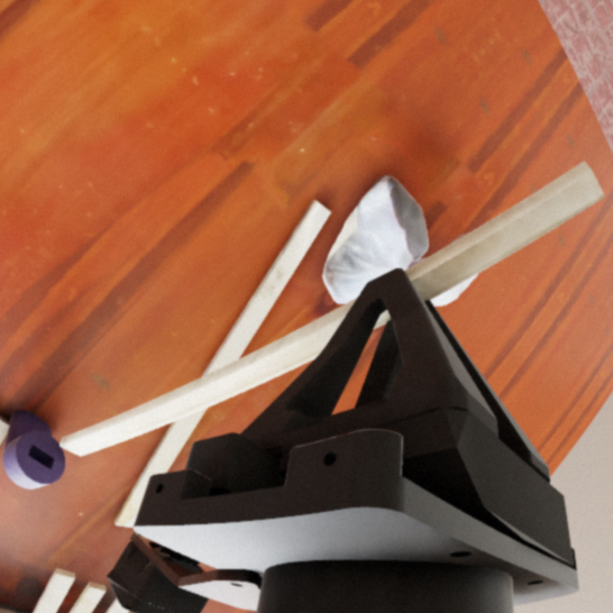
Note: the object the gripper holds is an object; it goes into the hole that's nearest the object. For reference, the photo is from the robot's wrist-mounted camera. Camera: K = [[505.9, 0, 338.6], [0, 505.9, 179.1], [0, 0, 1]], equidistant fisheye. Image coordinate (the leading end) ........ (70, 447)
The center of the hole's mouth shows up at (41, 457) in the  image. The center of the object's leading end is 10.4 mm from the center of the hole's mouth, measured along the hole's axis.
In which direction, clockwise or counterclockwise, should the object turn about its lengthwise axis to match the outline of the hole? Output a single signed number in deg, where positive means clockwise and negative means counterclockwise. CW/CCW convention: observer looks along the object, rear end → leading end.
+7

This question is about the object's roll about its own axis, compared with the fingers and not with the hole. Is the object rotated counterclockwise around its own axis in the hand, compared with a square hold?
yes

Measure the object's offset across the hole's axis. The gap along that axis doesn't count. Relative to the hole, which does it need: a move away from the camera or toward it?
toward

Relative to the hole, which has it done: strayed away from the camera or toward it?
away
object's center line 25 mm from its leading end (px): (90, 439)
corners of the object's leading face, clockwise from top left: (61, 437), (82, 448), (80, 457), (58, 446)
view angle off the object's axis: 30°
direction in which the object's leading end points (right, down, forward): [-0.79, 0.52, 0.31]
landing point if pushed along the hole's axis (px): (63, 450)
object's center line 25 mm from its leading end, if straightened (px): (89, 438)
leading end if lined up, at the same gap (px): (48, 454)
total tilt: 1°
